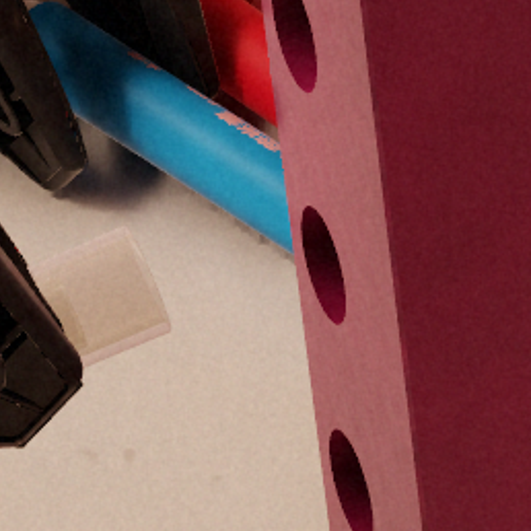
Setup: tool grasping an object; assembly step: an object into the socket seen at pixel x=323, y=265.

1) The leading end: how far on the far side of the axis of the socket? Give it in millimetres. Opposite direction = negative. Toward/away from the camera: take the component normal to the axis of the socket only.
-11.4

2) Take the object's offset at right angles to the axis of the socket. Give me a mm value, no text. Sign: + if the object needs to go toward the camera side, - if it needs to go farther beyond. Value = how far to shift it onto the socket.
-11.4
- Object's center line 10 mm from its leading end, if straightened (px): [74, 297]
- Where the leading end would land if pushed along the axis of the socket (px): [337, 228]

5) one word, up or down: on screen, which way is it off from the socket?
up

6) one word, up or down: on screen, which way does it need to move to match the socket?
down

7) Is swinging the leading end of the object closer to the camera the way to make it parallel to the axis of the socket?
No
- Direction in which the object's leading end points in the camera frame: [0.90, -0.39, 0.20]
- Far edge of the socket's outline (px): [307, 269]
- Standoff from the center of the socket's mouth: 26.3 mm
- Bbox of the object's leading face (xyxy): [124, 224, 172, 331]
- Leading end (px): [148, 278]
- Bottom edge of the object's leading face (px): [171, 331]

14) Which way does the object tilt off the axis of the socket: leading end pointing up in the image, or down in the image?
Up
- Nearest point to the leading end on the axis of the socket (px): [137, 314]
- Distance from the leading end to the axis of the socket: 12.2 mm
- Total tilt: 12 degrees
